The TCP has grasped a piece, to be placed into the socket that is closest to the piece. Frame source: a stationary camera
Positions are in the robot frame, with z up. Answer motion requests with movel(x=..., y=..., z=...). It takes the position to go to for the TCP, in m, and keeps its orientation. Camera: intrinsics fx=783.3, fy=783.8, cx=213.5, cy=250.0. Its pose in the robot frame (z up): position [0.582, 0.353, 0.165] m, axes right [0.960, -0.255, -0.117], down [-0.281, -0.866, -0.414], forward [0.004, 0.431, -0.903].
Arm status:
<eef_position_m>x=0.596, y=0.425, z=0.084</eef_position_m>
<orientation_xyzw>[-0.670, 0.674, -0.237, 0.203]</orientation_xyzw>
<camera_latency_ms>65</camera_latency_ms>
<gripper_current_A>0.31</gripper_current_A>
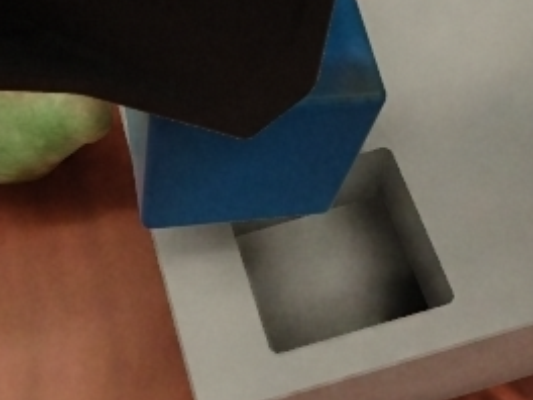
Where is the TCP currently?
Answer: x=0.596, y=0.425, z=0.084
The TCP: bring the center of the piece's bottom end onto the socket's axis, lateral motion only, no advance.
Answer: movel(x=0.610, y=0.407, z=0.084)
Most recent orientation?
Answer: [-0.670, 0.674, -0.237, 0.203]
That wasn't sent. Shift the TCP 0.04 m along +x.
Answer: movel(x=0.636, y=0.425, z=0.084)
